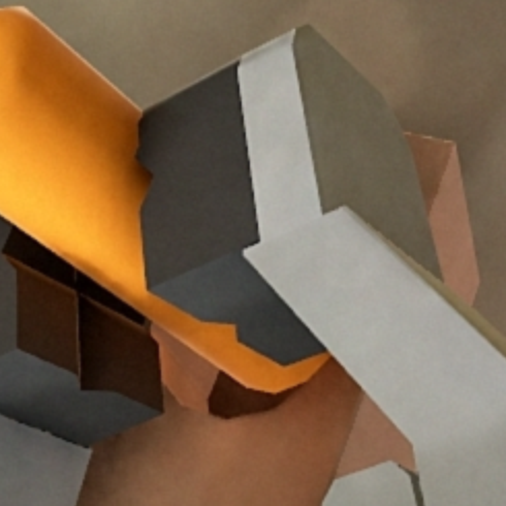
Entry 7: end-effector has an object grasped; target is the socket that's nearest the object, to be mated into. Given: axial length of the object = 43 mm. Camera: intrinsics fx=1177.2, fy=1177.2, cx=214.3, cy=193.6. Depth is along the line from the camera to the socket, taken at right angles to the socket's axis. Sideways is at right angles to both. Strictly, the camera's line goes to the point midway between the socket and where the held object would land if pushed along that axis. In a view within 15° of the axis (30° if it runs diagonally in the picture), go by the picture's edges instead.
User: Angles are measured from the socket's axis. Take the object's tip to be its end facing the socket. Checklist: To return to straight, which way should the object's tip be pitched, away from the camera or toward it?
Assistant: The tip should be pitched 16° away from the camera.

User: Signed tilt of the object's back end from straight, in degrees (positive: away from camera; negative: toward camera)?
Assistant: +16°

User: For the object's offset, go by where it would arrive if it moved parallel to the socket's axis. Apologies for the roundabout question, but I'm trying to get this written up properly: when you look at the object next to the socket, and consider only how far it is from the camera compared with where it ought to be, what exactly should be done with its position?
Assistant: Move it farther from the camera

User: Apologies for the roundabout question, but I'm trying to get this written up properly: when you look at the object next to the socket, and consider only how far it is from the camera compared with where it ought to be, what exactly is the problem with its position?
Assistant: It's too close to the camera

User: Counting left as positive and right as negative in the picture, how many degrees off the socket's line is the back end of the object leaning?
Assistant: 15°

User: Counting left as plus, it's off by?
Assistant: -4 mm
